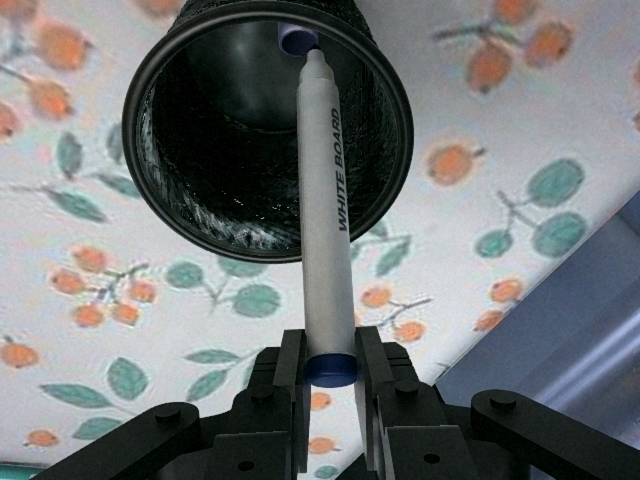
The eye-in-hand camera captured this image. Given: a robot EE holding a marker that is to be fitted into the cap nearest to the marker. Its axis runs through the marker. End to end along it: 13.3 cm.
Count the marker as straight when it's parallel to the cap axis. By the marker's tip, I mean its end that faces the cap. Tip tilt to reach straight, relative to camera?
11° toward the camera.
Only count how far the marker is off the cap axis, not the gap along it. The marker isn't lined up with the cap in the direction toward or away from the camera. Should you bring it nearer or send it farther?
Farther
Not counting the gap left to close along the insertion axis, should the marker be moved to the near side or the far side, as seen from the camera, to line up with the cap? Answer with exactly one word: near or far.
far
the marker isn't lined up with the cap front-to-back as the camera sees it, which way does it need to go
back, away from the camera
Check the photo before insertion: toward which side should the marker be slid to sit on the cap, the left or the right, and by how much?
The left, 6 mm
